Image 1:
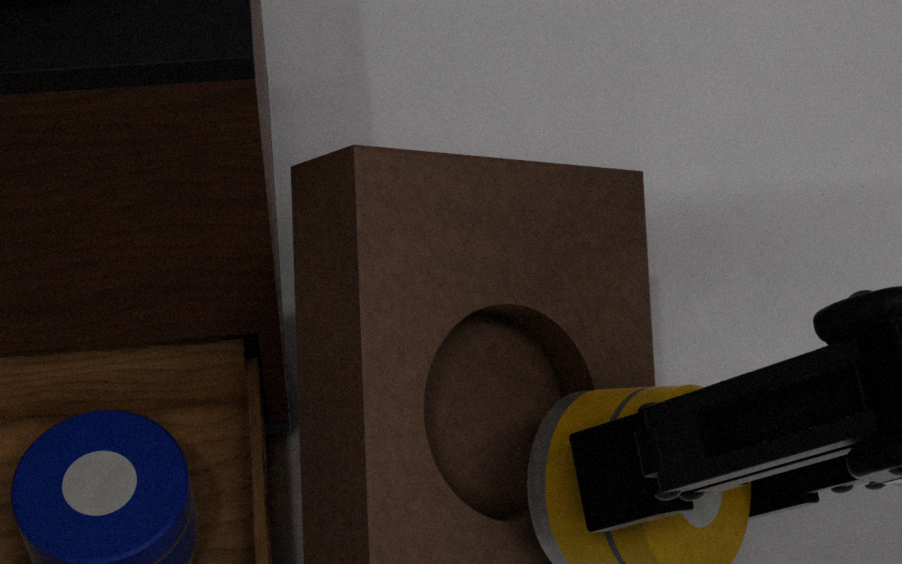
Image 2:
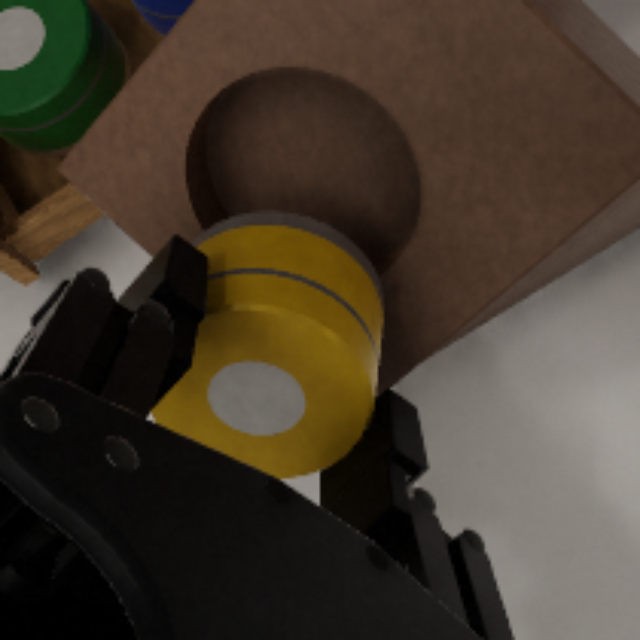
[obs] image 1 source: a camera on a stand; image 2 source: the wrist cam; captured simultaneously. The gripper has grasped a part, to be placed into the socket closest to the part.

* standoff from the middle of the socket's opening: 8 mm
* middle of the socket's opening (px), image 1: (513, 412)
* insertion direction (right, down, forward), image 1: [-0.58, 0.12, 0.81]
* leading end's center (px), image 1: (585, 485)
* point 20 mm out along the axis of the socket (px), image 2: (266, 231)
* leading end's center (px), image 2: (278, 297)
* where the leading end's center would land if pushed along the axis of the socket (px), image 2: (292, 277)
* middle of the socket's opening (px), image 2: (300, 185)

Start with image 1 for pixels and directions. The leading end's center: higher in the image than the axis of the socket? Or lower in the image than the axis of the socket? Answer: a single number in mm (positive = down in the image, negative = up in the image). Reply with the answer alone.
16
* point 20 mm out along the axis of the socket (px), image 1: (577, 406)
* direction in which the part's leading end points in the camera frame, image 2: [0.12, -0.57, 0.81]

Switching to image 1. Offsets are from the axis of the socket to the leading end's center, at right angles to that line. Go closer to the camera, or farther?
Closer.
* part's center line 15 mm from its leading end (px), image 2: (267, 351)
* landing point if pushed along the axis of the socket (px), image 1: (559, 486)

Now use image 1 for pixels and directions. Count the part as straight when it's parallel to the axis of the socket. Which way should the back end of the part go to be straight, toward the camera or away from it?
Toward the camera, by 13°.

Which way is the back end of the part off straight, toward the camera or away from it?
Away from the camera, by 13°.

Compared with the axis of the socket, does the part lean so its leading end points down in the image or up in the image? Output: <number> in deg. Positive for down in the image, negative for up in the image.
-2

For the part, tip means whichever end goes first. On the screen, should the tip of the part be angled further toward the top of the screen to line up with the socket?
No
